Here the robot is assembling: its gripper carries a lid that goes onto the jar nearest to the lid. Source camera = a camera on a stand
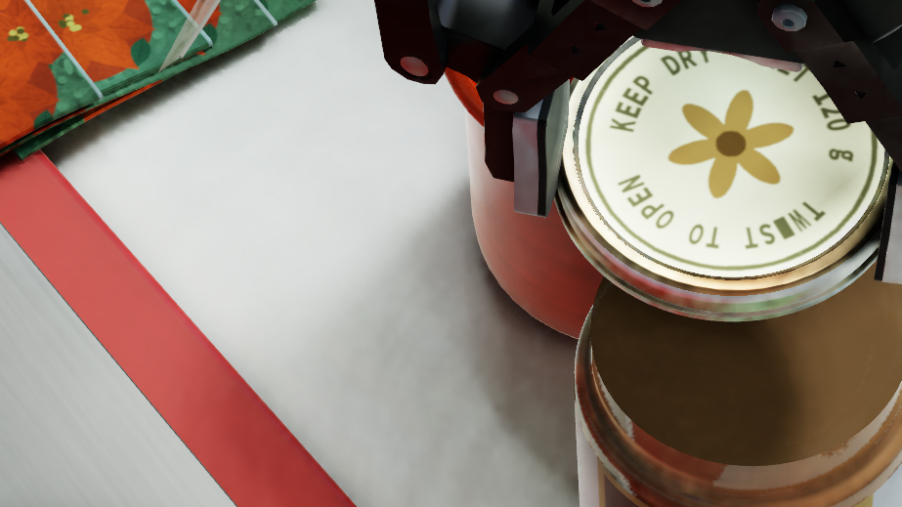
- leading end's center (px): [729, 164]
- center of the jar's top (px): [750, 327]
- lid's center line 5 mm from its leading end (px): [730, 151]
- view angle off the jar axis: 32 degrees
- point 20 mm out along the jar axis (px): [751, 275]
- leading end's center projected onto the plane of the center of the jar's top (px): [728, 247]

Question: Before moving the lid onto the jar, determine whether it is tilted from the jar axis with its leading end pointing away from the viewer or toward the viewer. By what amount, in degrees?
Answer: 4 degrees away

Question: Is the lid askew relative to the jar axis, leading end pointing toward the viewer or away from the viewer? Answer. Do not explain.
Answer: away

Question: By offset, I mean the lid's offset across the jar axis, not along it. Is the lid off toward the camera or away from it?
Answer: away

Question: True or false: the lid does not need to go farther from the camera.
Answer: True

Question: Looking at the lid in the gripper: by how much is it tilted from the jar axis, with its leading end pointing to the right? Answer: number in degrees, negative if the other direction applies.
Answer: -1

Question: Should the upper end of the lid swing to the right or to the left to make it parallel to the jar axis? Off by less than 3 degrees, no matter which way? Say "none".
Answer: none
